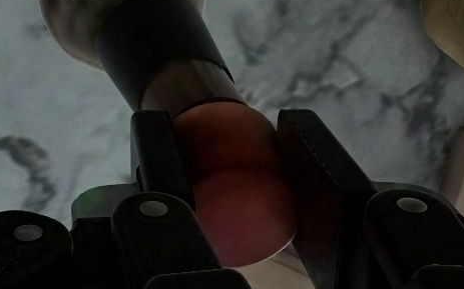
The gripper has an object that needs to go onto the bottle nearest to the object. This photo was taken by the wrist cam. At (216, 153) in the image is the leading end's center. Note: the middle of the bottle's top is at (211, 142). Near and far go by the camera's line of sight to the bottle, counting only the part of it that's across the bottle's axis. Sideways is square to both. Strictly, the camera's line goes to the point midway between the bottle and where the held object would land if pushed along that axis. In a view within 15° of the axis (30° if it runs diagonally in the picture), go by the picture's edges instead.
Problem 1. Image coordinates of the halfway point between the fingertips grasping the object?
(218, 154)
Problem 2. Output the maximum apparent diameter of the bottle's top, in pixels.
104
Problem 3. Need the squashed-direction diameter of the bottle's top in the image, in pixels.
82
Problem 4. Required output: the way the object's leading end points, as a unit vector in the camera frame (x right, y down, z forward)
[0.01, -0.47, 0.88]
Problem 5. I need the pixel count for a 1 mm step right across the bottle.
4.9
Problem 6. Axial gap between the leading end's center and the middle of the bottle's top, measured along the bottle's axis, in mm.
4 mm
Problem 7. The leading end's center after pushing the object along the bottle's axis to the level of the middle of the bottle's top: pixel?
(209, 141)
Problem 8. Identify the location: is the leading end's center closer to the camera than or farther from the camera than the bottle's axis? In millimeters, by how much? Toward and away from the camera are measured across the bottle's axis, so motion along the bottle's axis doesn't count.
0 mm
